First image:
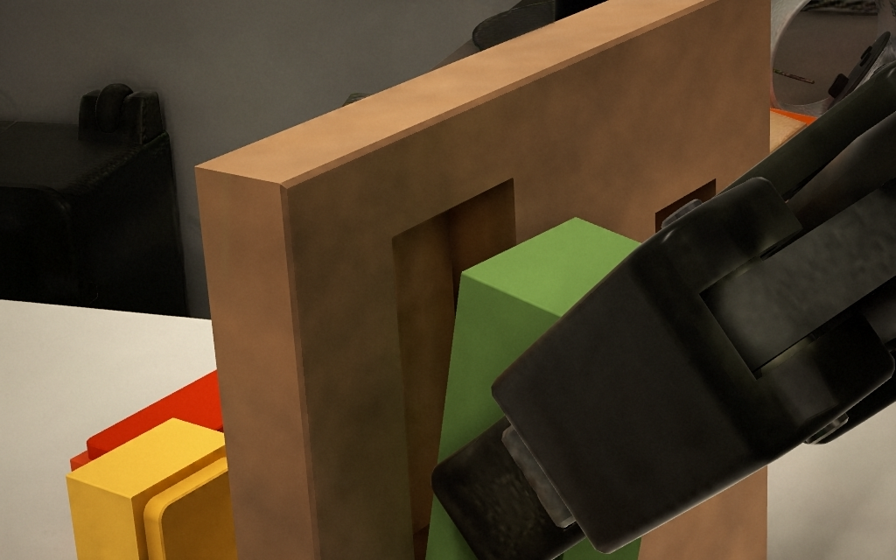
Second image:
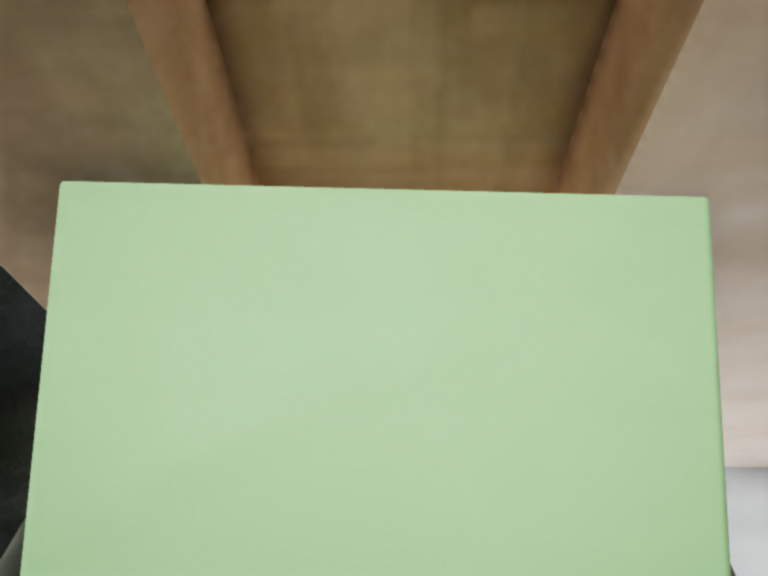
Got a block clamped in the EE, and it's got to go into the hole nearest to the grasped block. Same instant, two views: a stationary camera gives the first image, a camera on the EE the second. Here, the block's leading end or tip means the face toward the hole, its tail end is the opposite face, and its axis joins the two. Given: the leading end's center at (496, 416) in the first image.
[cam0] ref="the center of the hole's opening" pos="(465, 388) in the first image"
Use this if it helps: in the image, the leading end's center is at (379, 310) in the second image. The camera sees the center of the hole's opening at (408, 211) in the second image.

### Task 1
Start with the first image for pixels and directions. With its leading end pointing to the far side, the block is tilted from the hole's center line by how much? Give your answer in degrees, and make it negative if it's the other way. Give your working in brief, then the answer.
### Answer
Leading end at (496, 416)
10 mm back along its center line: (545, 439)
If it were straight, that would be at (546, 429)
The difference has a component of 2.6 px to the far side
At about 3.18 px/mm, that's 2.6 / 3.18 = 0.8 mm
Its tail end leans asin(0.8 / 10) = 5° that way, so its leading end points to the near side
Answer: -5
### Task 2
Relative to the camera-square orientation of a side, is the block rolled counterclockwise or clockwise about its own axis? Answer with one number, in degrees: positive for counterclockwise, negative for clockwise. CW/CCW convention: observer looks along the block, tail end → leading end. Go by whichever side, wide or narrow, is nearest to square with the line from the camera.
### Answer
34
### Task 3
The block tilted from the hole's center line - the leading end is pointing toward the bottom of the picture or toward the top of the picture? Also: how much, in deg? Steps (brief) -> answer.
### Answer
Leading end at (496, 416)
10 mm back along its center line: (545, 439)
If it were straight, that would be at (546, 429)
The difference has a component of 9.9 px toward the bottom of the picture
At about 6.16 px/mm, that's 9.9 / 6.16 = 1.6 mm
Its tail end leans asin(1.6 / 10) = 9° that way, so its leading end points toward the top of the picture
Answer: 9 deg up
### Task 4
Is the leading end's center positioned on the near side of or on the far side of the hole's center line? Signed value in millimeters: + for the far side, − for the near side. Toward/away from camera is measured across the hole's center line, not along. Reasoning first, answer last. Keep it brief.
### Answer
The first image: leading end at (496, 416), hole at (465, 388)
The second image: leading end at (379, 310), hole at (408, 211)
Let g be the gap along the axis, d the offset away from the first image's camera, and s the offset downward in the first image
s ≈ 3.2 mm
In the first image it looks 6.2 mm out along the axis: 0.83 g + 0.56 d = 6.2
In the second image it looks -2.4 mm across the axis (right is positive): 0.86 d - 0.52 s = -2.4
Solving: g = 8.0 mm, d = -0.9 mm
Answer: -0.9
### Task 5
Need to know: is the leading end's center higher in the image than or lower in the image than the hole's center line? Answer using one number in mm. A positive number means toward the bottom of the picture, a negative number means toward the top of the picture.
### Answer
3.2
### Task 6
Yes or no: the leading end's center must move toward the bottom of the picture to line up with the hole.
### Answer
No
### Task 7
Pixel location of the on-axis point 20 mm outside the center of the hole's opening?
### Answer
(564, 414)
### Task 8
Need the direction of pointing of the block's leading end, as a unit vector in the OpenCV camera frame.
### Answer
[-0.79, -0.35, 0.51]
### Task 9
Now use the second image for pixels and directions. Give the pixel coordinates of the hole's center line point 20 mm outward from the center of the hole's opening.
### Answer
(407, 447)
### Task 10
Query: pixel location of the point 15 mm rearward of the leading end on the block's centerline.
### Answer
(375, 495)
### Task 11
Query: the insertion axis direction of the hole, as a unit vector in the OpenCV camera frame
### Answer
[0.01, -0.92, 0.38]
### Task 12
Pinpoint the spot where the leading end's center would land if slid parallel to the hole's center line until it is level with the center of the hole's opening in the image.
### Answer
(380, 223)
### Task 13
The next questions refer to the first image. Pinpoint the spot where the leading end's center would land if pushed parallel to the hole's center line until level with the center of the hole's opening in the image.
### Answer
(457, 405)
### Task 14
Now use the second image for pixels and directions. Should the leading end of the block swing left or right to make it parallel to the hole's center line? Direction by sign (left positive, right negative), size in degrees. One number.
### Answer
1
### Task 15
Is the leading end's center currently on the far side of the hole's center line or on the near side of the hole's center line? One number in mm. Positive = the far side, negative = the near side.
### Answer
2.3
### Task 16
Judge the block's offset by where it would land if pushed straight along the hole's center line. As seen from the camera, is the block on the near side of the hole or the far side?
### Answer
far
